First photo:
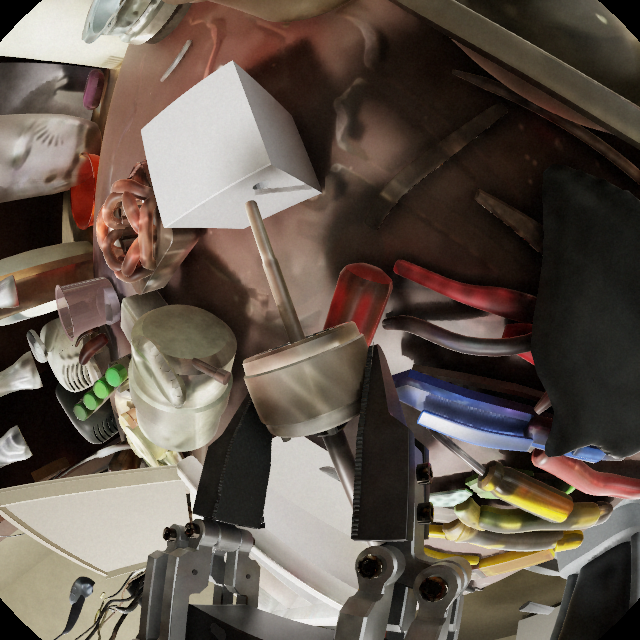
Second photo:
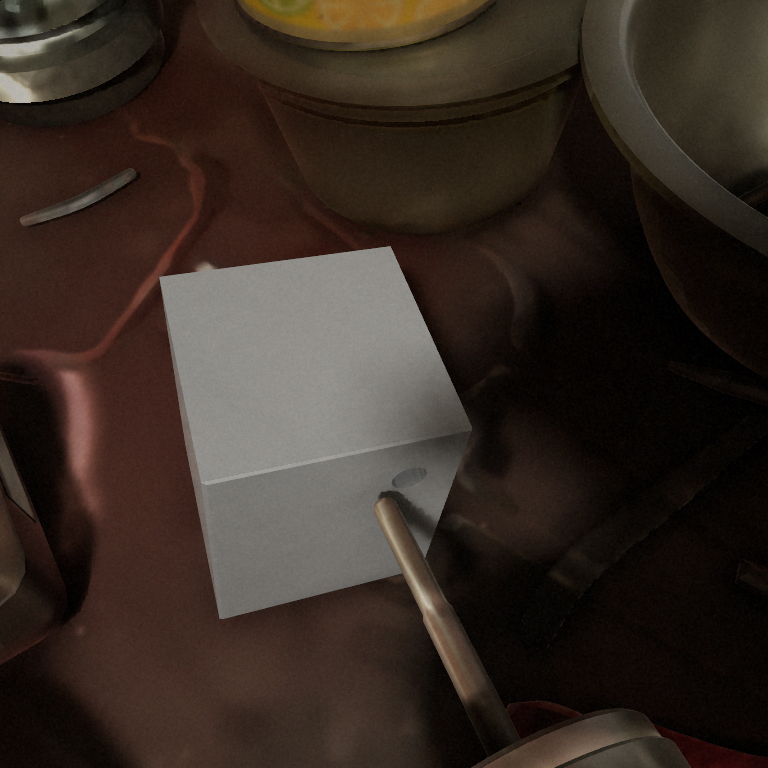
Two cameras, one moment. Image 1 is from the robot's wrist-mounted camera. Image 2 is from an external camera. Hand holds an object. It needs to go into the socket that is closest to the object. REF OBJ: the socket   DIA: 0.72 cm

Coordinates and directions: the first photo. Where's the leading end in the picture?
[250, 202]
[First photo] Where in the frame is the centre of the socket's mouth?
[261, 185]
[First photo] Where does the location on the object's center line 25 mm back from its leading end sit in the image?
[270, 262]
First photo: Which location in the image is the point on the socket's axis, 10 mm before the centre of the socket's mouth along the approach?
[270, 208]
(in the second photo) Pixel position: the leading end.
[383, 503]
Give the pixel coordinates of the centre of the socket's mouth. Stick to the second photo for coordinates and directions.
[409, 477]
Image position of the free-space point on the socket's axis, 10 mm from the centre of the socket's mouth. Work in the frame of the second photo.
[426, 522]
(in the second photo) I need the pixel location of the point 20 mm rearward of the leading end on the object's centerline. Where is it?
[426, 590]
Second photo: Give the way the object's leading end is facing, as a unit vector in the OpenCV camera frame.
[-0.38, -0.65, 0.66]
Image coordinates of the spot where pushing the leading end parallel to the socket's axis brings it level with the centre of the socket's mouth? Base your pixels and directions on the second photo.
[376, 484]
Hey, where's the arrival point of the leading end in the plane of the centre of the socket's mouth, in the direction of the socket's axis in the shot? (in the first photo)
[246, 192]
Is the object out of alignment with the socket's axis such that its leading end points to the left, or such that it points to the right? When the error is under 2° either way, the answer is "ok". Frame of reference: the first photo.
ok
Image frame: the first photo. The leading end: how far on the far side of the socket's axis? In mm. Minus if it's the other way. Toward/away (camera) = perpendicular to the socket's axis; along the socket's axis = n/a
+2.6
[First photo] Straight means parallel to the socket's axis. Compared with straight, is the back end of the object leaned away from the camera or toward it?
Toward the camera
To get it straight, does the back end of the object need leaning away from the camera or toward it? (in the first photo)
Away from the camera
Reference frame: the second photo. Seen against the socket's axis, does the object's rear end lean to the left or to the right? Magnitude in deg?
Right, 6°
